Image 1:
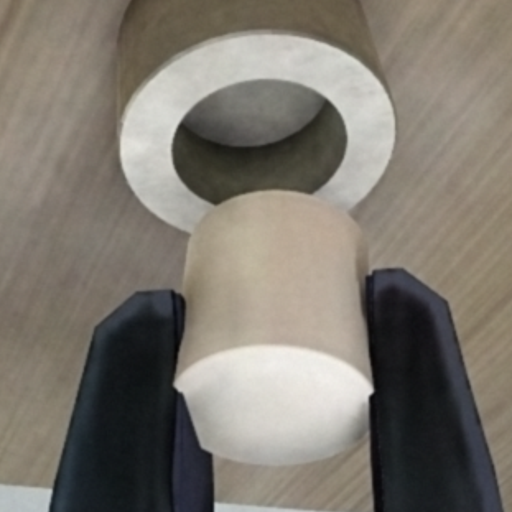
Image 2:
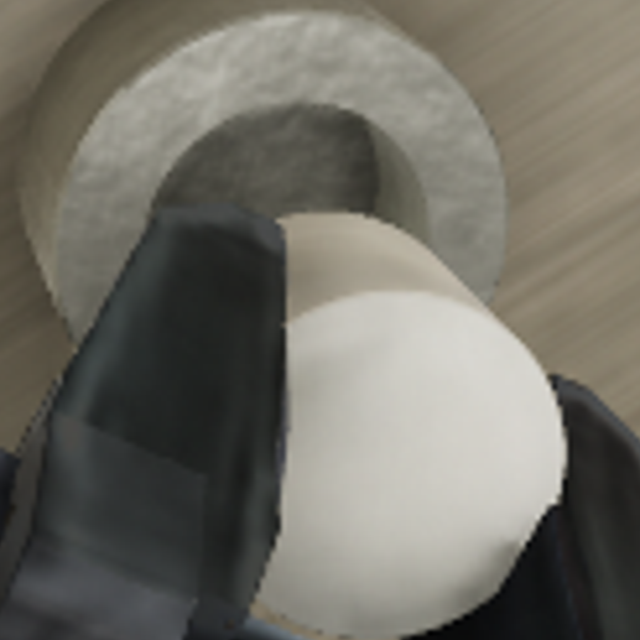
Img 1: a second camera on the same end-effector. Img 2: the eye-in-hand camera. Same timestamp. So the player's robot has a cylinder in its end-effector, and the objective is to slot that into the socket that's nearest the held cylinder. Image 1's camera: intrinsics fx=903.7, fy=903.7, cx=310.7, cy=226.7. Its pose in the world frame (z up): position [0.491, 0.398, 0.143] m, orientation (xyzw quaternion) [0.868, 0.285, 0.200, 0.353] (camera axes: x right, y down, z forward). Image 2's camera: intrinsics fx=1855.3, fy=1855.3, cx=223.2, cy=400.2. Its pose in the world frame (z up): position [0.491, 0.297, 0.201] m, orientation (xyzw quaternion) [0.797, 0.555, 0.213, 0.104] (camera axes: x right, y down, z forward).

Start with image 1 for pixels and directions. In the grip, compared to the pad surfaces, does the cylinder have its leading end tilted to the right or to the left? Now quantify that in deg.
0°
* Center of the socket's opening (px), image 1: (260, 149)
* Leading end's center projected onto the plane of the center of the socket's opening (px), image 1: (264, 169)
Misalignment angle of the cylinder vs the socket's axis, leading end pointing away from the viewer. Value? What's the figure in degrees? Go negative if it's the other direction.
3
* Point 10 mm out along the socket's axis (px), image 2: (313, 280)
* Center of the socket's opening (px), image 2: (287, 246)
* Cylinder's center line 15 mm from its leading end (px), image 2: (350, 413)
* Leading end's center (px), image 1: (278, 255)
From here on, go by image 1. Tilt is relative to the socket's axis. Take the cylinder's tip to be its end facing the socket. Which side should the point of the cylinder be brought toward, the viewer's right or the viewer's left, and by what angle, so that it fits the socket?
The viewer's left, 8°
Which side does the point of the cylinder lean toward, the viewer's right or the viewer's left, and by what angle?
The viewer's right, 8°
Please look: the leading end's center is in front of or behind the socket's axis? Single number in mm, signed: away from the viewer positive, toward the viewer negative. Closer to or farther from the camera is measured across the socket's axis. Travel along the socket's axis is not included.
4.8
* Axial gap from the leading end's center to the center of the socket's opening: 20.3 mm
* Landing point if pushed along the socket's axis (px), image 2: (266, 288)
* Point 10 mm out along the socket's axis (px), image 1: (267, 190)
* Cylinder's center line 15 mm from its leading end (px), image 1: (275, 328)
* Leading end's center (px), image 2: (319, 363)
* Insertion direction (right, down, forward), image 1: [-0.15, -0.73, 0.67]
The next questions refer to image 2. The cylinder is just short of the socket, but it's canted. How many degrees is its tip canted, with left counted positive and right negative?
-6°
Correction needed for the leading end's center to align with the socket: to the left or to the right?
Right
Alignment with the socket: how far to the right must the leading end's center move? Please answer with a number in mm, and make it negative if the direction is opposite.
2.2
